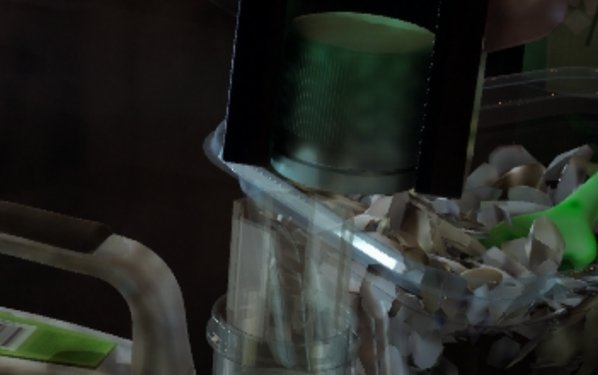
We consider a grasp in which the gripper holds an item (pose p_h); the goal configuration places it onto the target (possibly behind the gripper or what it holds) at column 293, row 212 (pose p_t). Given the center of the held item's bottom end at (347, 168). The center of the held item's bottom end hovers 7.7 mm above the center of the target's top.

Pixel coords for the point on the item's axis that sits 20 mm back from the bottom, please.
(361, 48)
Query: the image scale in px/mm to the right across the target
6.3
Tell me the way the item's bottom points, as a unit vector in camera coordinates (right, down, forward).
[-0.08, 0.94, 0.32]
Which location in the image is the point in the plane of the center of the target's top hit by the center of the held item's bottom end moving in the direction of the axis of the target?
(343, 213)
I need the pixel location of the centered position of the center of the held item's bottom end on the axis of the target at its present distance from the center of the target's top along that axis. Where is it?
(296, 167)
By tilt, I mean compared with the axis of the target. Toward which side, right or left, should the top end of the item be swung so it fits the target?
left
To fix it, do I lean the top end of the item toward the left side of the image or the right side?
Left side
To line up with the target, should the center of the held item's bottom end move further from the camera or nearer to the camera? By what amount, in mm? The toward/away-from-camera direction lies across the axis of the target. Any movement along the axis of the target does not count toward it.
Nearer, 1.6 mm
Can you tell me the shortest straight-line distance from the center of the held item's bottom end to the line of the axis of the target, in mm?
8.2 mm
